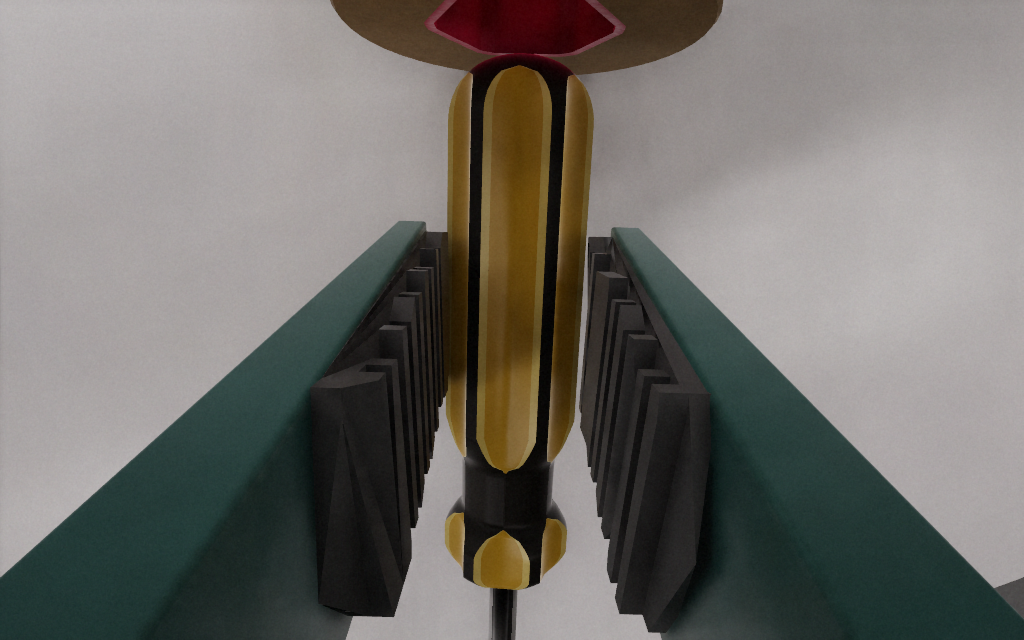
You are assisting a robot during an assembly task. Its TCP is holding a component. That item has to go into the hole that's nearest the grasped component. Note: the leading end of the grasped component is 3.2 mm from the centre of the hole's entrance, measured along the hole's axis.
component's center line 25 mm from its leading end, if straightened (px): (516, 238)
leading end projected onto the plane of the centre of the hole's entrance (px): (524, 33)
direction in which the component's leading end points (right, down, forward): [0.03, -0.98, -0.22]
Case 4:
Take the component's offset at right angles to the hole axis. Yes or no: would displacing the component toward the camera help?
Yes
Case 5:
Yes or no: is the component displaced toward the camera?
No
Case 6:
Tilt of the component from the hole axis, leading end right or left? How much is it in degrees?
left, 0.1°
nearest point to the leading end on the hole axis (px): (523, 53)
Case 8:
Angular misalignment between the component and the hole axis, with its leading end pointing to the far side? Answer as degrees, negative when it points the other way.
-1.1
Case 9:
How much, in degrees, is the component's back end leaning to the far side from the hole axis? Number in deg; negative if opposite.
1.1
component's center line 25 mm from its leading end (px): (516, 238)
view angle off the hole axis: 71.9°
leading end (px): (523, 57)
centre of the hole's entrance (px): (524, 27)
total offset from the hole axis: 2.1 mm
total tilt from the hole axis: 1.1°
